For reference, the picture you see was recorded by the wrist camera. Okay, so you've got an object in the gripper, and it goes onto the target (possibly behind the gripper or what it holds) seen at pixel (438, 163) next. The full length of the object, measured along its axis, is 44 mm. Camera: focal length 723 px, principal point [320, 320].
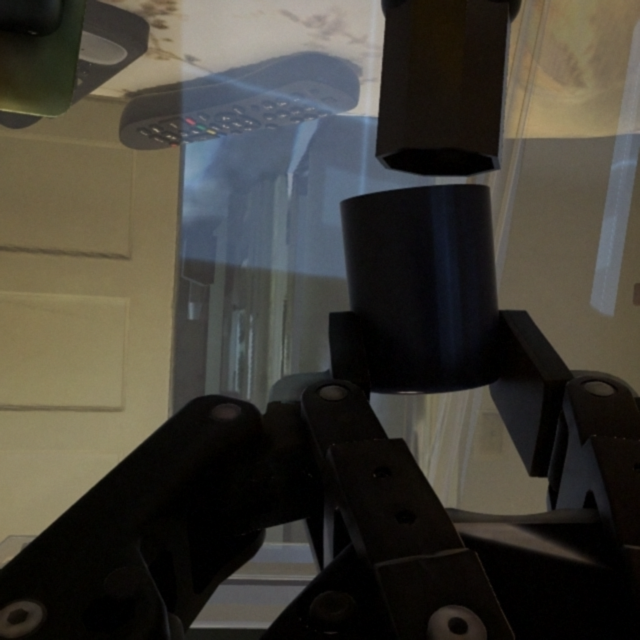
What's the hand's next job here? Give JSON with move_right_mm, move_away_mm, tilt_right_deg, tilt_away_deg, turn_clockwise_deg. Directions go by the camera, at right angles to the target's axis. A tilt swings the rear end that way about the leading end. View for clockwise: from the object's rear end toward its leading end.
{"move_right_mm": 5.1, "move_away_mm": -3.0, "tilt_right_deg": -9, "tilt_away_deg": -5, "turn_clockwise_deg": 0}

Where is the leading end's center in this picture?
[413, 195]

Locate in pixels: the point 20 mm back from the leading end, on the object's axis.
[420, 281]

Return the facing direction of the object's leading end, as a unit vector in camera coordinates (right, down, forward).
[-0.09, -0.99, -0.05]

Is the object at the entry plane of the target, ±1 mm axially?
No

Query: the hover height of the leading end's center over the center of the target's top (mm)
7

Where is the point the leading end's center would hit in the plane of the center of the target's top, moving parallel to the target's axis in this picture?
[415, 165]
